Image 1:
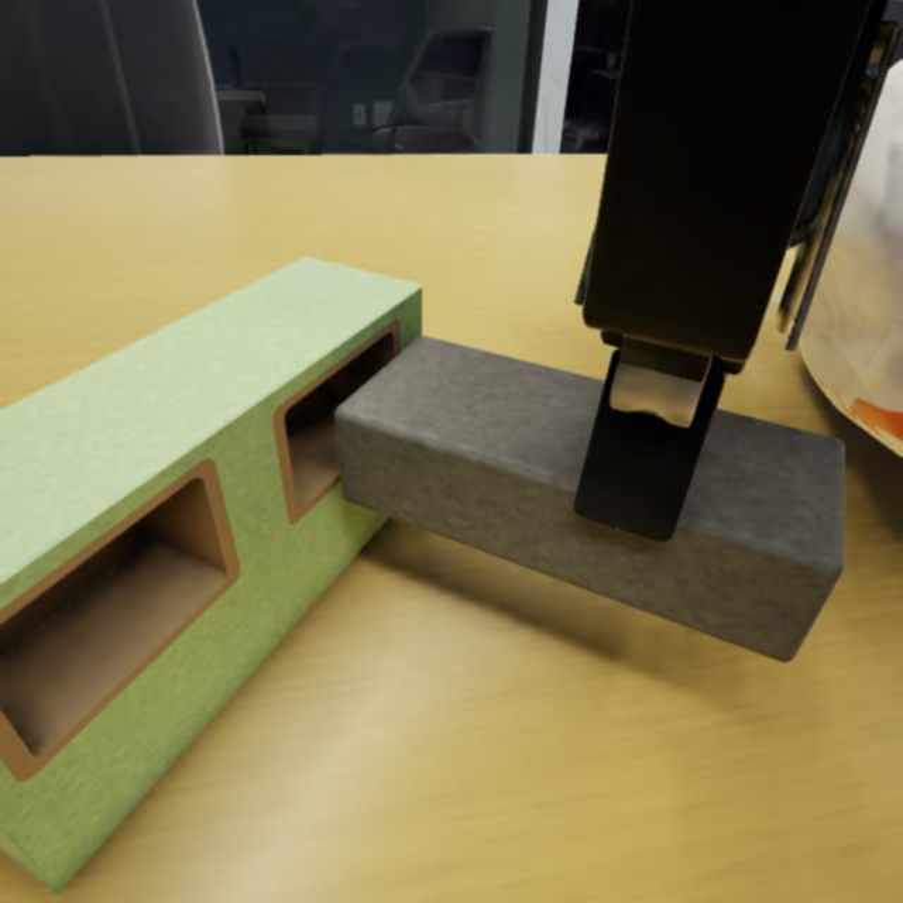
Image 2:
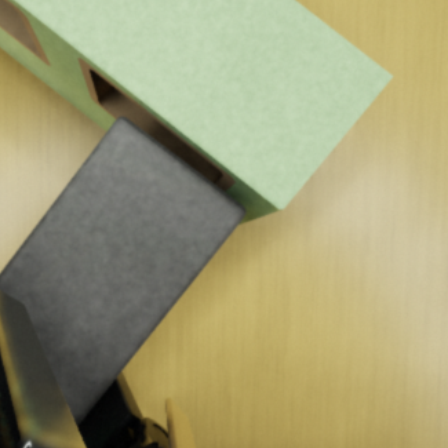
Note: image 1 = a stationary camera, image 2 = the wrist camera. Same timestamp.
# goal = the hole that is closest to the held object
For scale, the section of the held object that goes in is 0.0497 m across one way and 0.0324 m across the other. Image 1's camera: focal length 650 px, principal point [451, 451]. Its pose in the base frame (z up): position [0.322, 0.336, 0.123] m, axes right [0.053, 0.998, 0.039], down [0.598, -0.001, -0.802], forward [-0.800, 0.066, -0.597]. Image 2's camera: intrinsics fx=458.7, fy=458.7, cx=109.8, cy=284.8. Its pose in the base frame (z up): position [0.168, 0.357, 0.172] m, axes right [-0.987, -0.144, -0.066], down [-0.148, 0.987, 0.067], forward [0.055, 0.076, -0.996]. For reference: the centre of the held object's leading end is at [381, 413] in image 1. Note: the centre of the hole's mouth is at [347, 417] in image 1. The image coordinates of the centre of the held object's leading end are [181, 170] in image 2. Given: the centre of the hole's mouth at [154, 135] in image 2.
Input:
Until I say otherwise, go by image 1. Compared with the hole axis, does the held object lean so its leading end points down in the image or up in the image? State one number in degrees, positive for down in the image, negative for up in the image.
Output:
1.1

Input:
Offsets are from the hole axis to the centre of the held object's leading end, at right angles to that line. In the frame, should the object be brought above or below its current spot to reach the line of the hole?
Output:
Below

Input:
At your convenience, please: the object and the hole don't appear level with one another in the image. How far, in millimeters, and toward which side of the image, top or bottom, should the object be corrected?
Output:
Toward the bottom, 4.2 mm

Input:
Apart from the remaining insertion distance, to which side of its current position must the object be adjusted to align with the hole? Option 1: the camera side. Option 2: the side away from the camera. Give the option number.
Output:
1

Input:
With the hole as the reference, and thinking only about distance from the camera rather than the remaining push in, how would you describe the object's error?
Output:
Further from the camera than the target
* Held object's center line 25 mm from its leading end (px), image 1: [456, 436]
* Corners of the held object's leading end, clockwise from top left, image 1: [329, 408], [420, 332], [420, 416], [339, 501]
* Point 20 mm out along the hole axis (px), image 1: [409, 438]
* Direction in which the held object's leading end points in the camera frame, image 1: [-0.90, -0.28, 0.34]
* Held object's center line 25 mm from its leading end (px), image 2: [135, 230]
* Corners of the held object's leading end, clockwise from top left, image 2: [121, 111], [250, 209], [230, 219], [125, 139]
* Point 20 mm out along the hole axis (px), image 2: [116, 184]
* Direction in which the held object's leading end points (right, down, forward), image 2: [0.61, -0.79, -0.08]
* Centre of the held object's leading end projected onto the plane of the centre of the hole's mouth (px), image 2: [185, 164]
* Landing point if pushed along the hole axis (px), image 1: [374, 410]

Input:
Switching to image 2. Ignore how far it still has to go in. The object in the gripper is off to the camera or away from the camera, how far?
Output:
Away from the camera, 4.3 mm.
